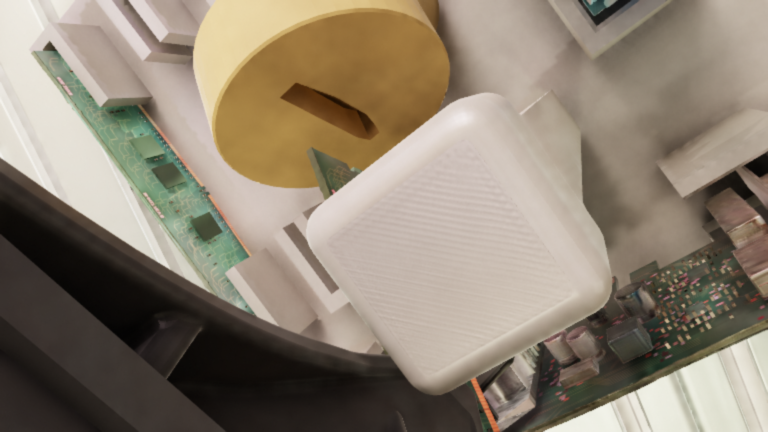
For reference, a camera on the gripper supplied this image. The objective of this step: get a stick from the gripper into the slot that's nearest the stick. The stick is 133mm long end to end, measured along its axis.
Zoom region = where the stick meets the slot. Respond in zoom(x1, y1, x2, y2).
zoom(220, 40, 400, 220)
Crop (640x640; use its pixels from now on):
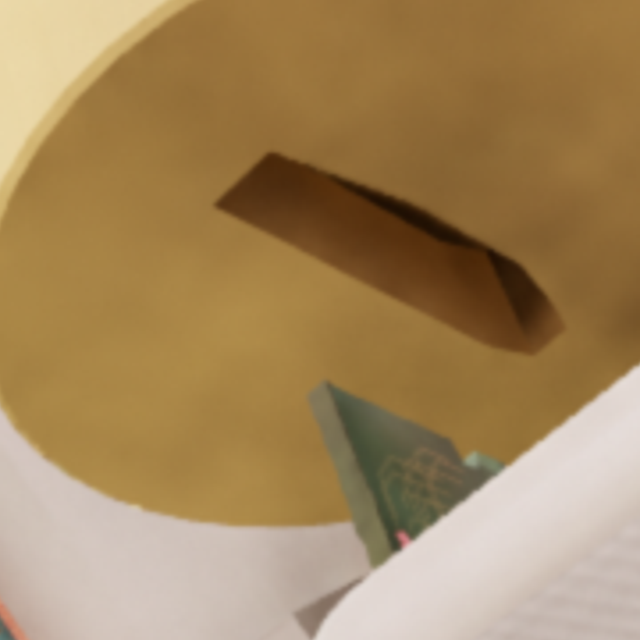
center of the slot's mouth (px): (417, 259)
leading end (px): (456, 452)
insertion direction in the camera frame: [-0.35, -0.80, 0.48]
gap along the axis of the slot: 17.4 mm
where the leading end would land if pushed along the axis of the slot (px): (381, 275)
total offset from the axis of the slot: 3.0 mm
